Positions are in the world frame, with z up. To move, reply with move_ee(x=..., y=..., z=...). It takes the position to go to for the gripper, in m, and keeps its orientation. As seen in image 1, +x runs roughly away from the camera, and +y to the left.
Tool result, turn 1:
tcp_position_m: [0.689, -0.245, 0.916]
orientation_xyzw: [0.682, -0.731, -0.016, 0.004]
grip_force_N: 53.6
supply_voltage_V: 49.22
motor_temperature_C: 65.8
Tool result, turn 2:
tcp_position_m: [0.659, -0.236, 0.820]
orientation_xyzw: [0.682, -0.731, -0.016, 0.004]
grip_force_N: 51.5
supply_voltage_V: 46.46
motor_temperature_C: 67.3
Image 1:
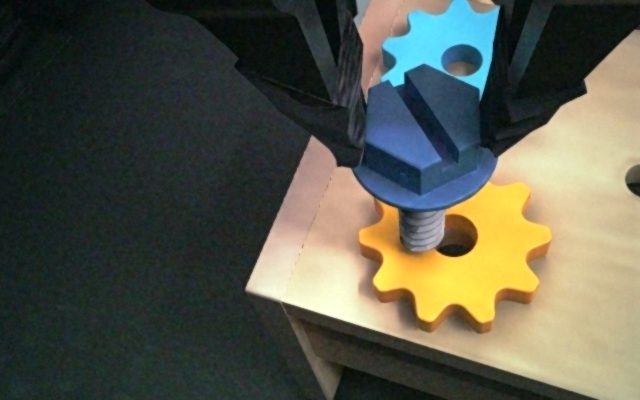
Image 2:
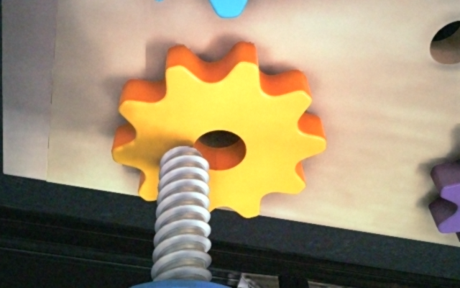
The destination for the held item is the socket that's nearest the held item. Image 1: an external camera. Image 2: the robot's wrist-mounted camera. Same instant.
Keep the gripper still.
move_ee(x=0.659, y=-0.236, z=0.820)

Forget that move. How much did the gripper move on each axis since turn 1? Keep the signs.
[-0.030, 0.009, -0.096]
